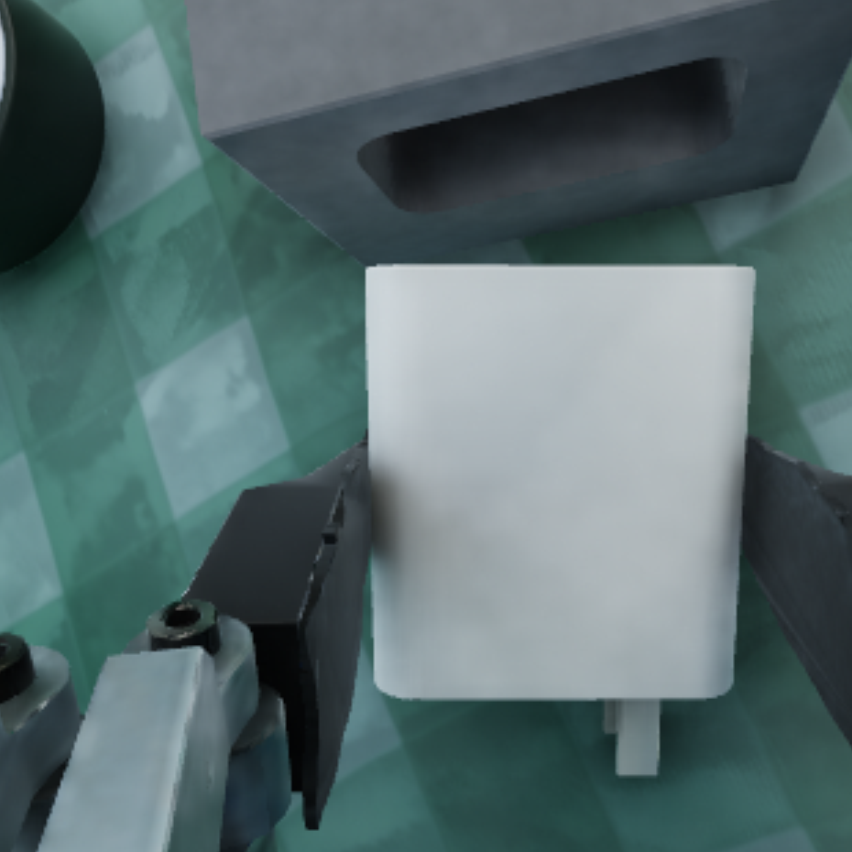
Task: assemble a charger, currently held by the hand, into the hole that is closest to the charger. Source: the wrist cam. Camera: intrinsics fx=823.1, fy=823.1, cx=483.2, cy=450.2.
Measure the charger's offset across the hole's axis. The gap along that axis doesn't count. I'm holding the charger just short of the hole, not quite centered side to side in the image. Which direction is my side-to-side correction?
Rightward.
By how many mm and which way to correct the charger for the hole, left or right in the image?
2 mm right
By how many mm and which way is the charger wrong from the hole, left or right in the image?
2 mm left
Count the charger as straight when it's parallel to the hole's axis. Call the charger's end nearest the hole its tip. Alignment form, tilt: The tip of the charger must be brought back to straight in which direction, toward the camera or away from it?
The tip must be brought back 13° away from the camera.
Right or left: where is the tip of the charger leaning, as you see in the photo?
right
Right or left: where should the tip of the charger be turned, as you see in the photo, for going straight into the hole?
left
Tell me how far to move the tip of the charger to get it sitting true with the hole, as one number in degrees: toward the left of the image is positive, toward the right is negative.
10°
